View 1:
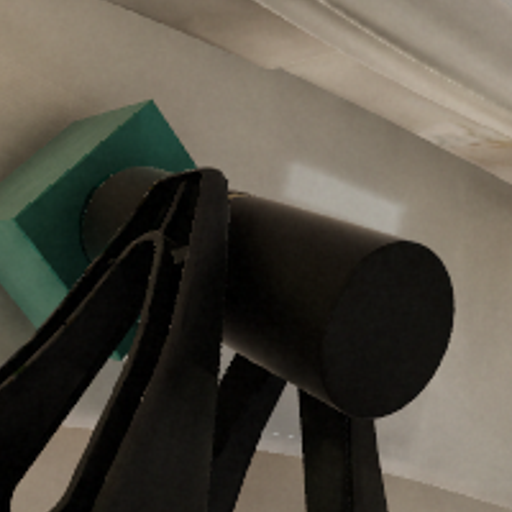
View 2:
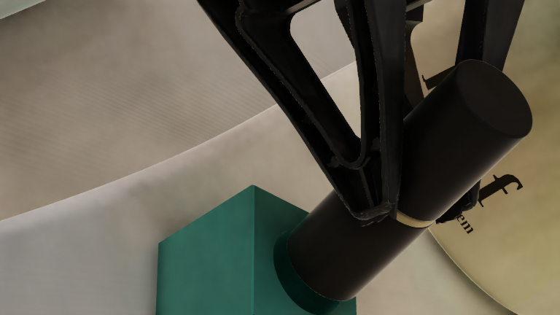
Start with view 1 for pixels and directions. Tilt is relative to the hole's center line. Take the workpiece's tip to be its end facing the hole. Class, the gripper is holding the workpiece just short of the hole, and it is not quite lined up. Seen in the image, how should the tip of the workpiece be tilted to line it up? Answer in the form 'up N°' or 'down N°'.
down 11°
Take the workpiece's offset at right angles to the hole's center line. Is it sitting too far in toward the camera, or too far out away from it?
Too far in toward the camera
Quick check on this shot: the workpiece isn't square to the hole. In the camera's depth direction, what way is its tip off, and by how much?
Away from the camera, 2°
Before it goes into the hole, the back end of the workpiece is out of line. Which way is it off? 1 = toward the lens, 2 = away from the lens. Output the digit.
1
